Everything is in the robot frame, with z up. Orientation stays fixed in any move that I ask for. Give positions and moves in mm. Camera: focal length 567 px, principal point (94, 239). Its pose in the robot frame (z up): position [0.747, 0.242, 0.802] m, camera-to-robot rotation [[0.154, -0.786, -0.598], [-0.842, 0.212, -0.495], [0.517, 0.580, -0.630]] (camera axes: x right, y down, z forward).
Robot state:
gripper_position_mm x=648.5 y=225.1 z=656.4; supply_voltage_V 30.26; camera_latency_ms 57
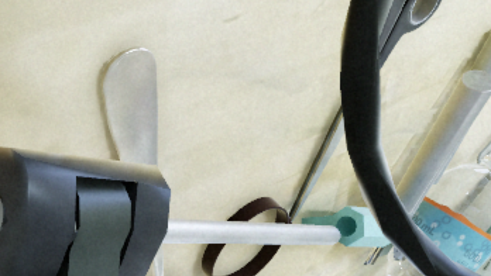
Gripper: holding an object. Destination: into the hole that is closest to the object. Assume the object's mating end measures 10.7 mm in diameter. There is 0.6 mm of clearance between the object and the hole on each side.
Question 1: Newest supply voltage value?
30.26 V
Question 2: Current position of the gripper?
x=648.5 y=225.1 z=656.4
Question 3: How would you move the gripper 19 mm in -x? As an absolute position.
x=629.5 y=225.1 z=656.4
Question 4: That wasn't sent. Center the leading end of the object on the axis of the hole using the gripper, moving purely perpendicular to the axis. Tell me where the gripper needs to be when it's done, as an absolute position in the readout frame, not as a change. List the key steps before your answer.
Now at x=648.5 y=225.1 z=656.4
Move by x=4.5 y=-1.3 z=-3.0
x: 648.5 + 4.5 = 653.0
y: 225.1 - 1.3 = 223.8
z: 656.4 - 3.0 = 653.4
Answer: x=653.0 y=223.8 z=653.4
